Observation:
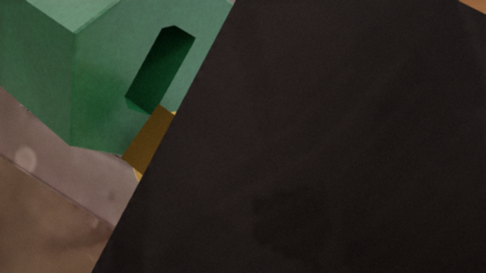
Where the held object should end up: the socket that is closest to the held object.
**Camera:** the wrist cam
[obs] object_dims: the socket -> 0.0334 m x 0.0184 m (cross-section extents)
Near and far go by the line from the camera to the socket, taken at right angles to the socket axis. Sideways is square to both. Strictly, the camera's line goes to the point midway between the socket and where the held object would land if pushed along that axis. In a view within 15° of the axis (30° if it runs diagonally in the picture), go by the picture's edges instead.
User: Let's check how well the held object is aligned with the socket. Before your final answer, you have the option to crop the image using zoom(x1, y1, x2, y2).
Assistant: zoom(0, 0, 270, 270)
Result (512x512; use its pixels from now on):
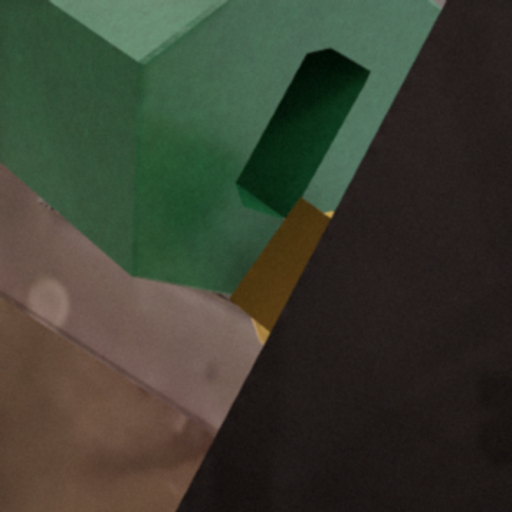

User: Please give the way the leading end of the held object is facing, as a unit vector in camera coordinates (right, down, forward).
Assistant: [-0.72, -0.48, 0.51]

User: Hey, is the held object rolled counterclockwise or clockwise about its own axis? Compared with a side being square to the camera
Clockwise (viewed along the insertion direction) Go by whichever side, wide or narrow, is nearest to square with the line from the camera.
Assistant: Counterclockwise

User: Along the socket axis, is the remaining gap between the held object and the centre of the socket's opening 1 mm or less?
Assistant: No

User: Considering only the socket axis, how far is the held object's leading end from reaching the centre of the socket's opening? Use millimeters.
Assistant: 12 mm

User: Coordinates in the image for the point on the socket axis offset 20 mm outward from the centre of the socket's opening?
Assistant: [374, 182]

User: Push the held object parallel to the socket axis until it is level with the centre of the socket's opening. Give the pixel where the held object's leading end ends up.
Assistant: [244, 228]

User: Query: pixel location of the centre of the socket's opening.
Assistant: [301, 134]

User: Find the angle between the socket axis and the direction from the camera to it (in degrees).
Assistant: 50

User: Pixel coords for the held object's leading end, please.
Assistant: [284, 258]

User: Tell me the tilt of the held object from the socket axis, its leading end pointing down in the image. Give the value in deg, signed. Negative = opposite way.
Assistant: 0

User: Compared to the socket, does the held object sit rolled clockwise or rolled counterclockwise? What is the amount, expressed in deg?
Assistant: 9° clockwise

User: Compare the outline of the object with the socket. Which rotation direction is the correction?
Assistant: Counterclockwise

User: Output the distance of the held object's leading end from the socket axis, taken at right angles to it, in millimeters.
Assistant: 21
